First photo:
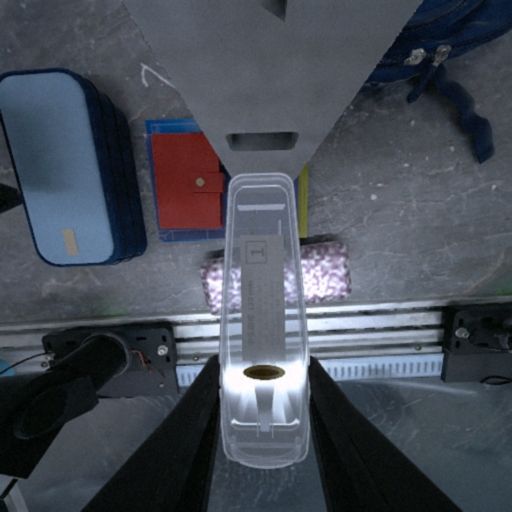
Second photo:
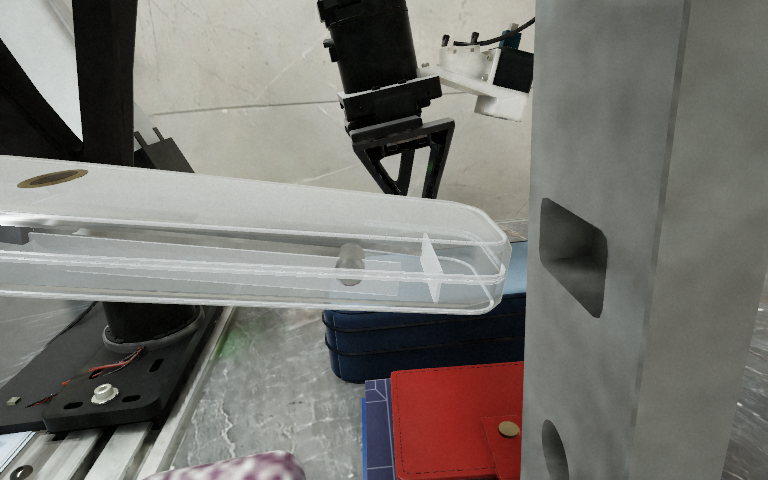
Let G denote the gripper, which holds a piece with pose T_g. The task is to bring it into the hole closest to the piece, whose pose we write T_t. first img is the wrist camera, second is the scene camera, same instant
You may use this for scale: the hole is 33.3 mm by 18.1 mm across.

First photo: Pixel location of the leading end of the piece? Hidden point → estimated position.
(260, 178)
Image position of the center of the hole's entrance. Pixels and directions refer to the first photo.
(262, 142)
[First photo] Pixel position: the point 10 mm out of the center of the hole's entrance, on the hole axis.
(262, 164)
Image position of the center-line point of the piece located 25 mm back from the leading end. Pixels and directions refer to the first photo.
(261, 227)
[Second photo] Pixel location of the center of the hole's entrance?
(567, 250)
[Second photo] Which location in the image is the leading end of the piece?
(493, 254)
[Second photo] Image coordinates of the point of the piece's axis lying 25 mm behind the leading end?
(381, 245)
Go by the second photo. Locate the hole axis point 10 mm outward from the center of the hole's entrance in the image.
(522, 254)
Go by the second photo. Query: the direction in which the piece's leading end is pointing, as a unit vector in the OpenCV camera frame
[0.99, 0.08, 0.08]
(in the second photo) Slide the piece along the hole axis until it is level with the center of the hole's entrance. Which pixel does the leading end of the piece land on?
(565, 249)
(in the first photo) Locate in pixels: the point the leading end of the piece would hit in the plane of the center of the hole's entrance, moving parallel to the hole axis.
(260, 142)
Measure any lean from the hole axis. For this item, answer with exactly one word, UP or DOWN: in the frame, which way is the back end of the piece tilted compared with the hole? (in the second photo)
UP
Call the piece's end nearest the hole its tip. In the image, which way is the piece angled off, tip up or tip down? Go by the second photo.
Tip down
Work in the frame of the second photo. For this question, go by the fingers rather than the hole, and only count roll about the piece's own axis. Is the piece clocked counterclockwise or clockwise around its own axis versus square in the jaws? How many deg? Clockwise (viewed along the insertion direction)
1° counterclockwise
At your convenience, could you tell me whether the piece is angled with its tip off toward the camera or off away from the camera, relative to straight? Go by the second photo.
Away
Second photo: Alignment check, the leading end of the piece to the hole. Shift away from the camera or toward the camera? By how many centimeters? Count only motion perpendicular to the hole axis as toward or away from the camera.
0.06 cm toward
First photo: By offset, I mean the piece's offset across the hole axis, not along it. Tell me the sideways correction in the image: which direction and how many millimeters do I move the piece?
Right, 0.7 mm
